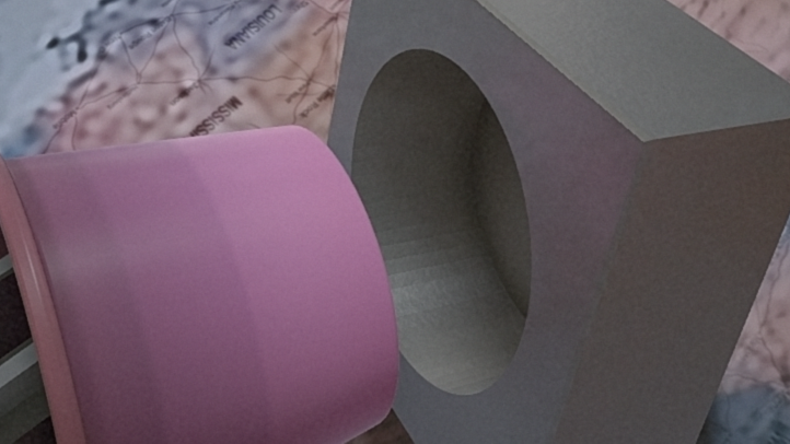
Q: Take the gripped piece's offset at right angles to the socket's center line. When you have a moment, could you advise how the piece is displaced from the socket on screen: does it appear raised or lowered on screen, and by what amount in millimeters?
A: Lowered, 6.2 mm
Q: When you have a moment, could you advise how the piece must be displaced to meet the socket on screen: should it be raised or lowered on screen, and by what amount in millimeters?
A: Raised, 6.2 mm
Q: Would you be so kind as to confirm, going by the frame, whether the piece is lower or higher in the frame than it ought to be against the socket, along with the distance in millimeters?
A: Lower, 6.2 mm
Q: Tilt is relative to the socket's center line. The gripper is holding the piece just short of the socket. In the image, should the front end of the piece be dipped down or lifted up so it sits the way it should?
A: down
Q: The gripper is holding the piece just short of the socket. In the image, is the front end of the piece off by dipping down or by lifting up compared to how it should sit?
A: up
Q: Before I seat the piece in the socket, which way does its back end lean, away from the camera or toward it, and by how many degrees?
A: Away from the camera, by 3.6 degrees.
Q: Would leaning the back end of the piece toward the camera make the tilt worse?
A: No
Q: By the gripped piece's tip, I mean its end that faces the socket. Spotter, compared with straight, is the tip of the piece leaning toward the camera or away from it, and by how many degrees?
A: Toward the camera, 3.6°
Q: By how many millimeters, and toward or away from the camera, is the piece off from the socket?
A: 2.5 mm away from the camera.
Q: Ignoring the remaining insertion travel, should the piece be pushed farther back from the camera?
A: No.
